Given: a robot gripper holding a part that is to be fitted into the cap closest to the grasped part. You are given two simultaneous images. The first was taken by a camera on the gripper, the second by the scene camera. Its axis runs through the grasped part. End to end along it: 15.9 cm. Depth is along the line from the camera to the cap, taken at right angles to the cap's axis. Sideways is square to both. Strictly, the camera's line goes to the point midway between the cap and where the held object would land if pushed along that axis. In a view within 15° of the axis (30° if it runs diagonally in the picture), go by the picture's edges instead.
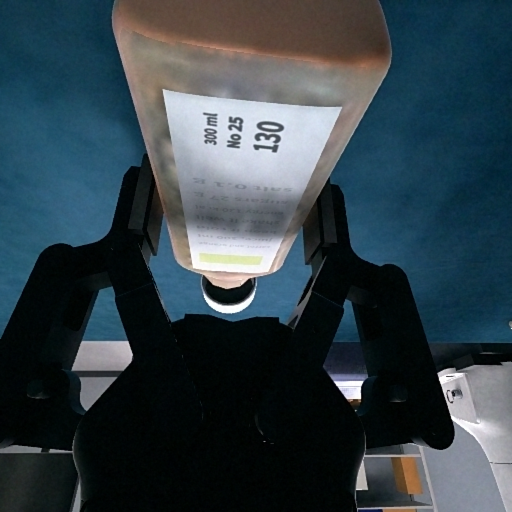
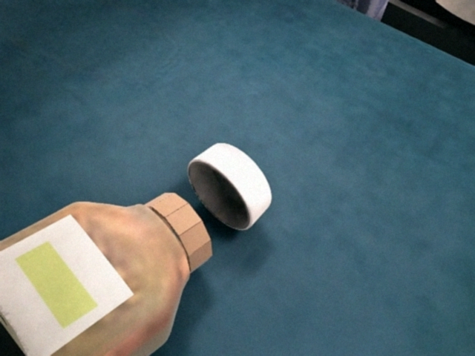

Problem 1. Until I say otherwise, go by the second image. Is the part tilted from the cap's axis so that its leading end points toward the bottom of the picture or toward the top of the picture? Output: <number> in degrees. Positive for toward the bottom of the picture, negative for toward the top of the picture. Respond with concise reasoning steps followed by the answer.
Leading end at (185, 227)
50 mm back along its center line: (80, 296)
If it were straight, that would be at (90, 310)
The difference has a component of 17.4 px toward the top of the picture
At about 2.64 px/mm, that's 17.4 / 2.64 = 6.6 mm
Its rear end leans asin(6.6 / 50) = 8° that way, so its leading end points toward the bottom of the picture
Answer: 8

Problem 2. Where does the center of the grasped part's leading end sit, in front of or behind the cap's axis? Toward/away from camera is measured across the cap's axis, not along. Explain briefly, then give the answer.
The second image: leading end at (185, 227), cap at (217, 196)
The first image: leading end at (227, 263), cap at (228, 280)
Let g be the gap along the axis, d the offset away from the second image's camera, and s the offset downward in the second image
s ≈ 0.8 mm
In the second image it looks 19.7 mm out along the axis: 0.91 g + 0.41 d = 19.7
In the first image it looks 11.2 mm out along the axis: 0.46 g + 0.78 d + 0.43 s = 11.2
Solving: g = 20.9 mm, d = 1.6 mm
Answer: Behind

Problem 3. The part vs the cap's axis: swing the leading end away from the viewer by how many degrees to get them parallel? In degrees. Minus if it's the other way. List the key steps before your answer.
If it were straight, the part would be seen about 73° from end-on
It's seen about 67° from end-on
Its rear end leans 73 - 67 = 6° toward the viewer, so its leading end points away from the viewer
Answer: -6
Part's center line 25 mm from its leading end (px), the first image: (229, 248)
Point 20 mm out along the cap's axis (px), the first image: (228, 266)
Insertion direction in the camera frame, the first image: [-0.04, 0.53, 0.85]
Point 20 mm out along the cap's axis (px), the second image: (186, 223)
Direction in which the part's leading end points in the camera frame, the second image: [0.71, -0.44, 0.55]
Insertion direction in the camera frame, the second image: [0.66, -0.58, 0.47]
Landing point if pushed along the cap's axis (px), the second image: (217, 198)
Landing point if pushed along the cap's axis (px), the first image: (228, 278)

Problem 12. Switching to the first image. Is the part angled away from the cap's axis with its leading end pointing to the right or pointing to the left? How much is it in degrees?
4° left

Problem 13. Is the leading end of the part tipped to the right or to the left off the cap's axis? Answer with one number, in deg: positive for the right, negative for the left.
-4
